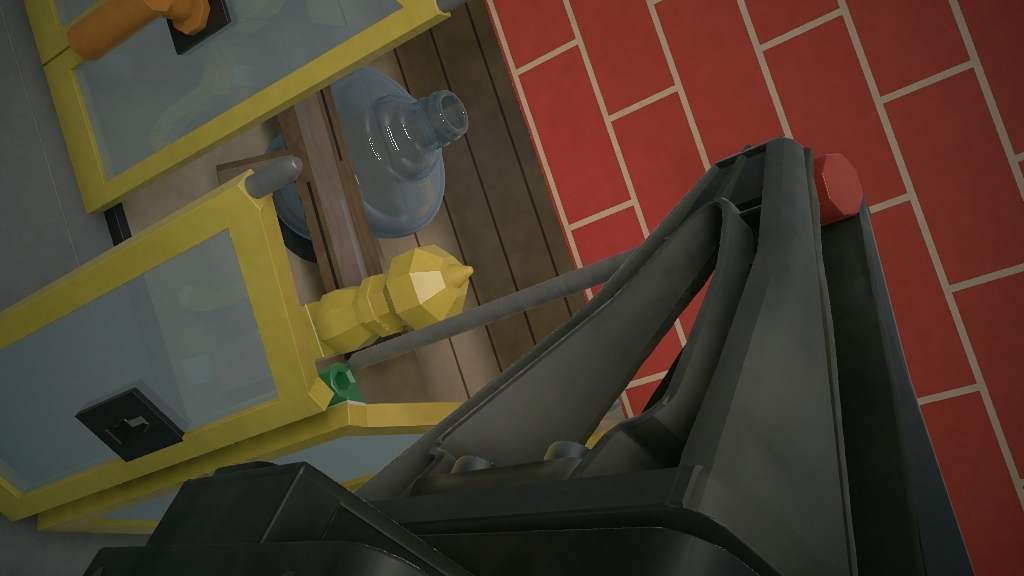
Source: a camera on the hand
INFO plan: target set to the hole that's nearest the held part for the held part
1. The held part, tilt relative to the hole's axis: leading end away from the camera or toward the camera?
Away
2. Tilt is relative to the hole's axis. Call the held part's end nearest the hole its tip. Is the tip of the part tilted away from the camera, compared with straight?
Yes
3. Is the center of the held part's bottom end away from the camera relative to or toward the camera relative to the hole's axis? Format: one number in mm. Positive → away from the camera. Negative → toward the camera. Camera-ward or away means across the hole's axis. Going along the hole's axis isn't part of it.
2
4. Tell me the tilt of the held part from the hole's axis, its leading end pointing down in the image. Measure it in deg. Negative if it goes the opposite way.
-0.4
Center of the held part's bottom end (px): [349, 363]
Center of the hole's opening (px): [344, 380]
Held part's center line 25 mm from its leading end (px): [405, 343]
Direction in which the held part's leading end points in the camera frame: [-0.62, 0.24, 0.75]
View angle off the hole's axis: 47.4°
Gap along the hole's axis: 2 mm
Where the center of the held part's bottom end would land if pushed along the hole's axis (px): [344, 366]
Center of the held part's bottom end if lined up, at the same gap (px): [350, 378]
